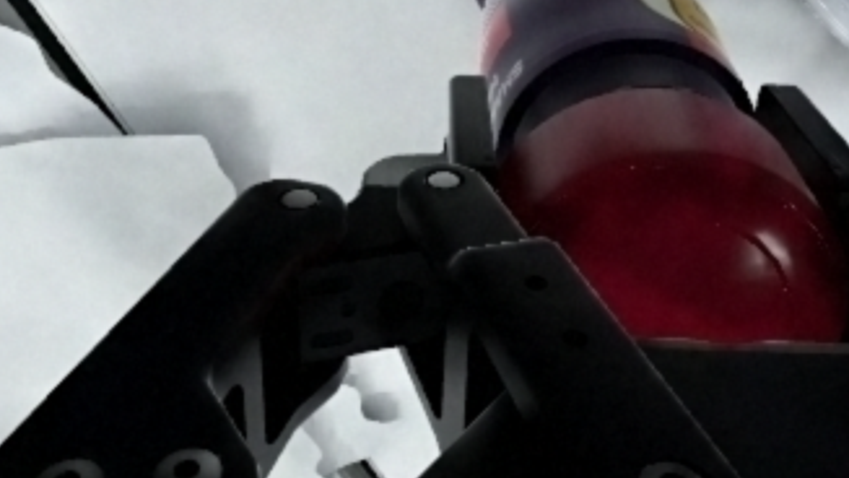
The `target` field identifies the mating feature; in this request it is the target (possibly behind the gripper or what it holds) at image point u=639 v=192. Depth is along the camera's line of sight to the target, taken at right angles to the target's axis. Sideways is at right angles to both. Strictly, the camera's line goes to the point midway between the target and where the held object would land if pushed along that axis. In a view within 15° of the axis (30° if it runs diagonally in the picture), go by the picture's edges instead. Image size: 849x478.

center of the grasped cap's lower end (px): [640, 234]
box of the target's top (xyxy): [517, 85, 761, 287]
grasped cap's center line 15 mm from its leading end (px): [658, 292]
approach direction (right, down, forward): [0.00, -0.45, 0.89]
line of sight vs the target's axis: 37.1°
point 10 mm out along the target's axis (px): [651, 228]
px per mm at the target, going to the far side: 4.8
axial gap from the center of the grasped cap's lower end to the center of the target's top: 13.8 mm
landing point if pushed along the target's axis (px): [623, 183]
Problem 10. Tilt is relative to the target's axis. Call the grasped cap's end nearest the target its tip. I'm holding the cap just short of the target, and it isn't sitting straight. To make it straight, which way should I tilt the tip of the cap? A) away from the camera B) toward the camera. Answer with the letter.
B
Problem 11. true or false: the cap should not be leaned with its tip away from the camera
true
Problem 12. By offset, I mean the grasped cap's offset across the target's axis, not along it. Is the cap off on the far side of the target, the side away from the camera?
No
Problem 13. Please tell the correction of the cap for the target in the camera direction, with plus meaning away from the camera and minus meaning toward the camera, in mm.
+2.6 mm
